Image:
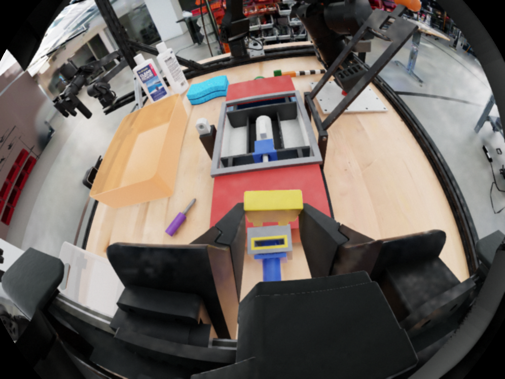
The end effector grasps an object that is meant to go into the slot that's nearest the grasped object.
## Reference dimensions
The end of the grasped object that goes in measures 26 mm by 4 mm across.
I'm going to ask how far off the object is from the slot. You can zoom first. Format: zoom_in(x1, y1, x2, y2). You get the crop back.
zoom_in(200, 140, 330, 270)
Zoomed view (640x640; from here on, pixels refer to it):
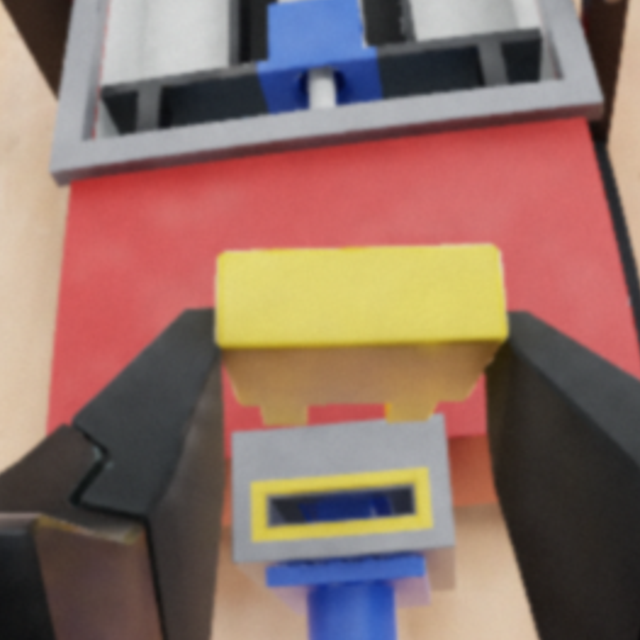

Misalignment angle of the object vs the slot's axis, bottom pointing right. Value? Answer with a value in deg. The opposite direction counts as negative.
-5

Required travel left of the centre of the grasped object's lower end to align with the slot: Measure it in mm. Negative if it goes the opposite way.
6.5

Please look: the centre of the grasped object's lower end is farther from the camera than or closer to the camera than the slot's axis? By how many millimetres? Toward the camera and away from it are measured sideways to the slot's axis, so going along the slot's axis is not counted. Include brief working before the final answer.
Bottom at (345, 416), slot at (340, 505)
Gap along the axis ≈ 29.7 mm
Pushed straight in, it lands at (363, 471)
Its miss has a component of 23.5 px farther from the camera
Scale that way ≈ 4.98 px/mm
Offset = 23.5 / 4.98 = 4.7 mm
=> Farther, 4.7 mm

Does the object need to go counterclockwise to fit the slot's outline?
Yes

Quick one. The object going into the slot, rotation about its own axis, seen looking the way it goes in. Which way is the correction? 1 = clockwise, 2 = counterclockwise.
2

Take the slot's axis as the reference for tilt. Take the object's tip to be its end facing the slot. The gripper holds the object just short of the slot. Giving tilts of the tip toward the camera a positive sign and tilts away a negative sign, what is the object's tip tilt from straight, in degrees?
-11°

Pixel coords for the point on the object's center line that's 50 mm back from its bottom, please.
(357, 325)

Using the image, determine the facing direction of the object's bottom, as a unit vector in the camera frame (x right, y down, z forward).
[0.06, 0.38, 0.92]

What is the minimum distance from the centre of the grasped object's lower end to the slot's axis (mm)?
8.0 mm
